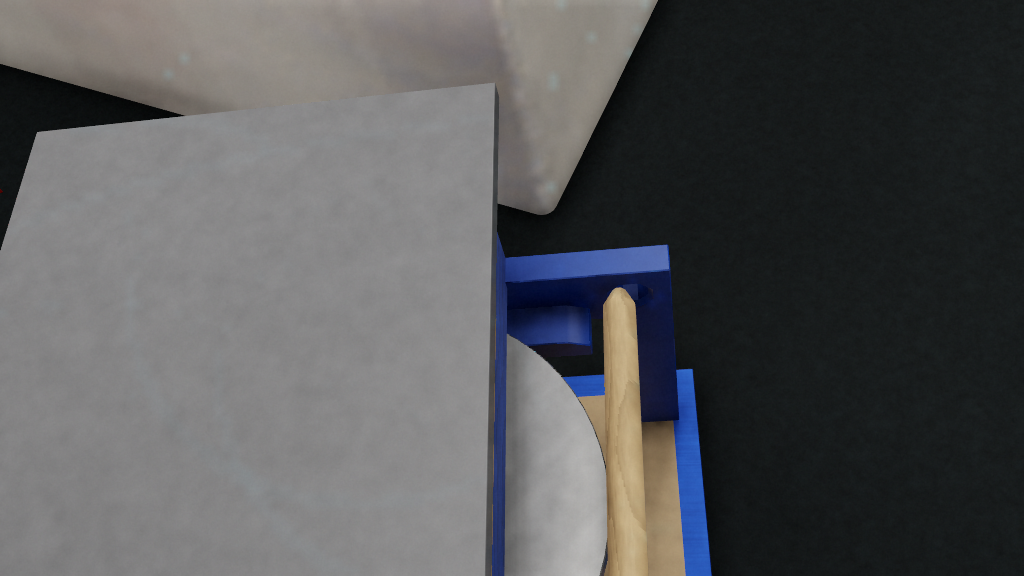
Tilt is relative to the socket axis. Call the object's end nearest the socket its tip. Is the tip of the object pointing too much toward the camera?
No

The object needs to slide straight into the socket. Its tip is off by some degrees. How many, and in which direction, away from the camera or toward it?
14 degrees, away from the camera.

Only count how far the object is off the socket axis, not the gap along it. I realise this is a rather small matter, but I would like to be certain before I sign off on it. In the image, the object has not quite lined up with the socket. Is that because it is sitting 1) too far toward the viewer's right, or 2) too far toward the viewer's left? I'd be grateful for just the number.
2

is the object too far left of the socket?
yes

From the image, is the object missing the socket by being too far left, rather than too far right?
Yes

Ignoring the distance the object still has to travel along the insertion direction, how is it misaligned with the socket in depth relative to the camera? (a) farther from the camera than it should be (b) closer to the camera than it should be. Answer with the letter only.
b

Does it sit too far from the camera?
No.

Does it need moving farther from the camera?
Yes.
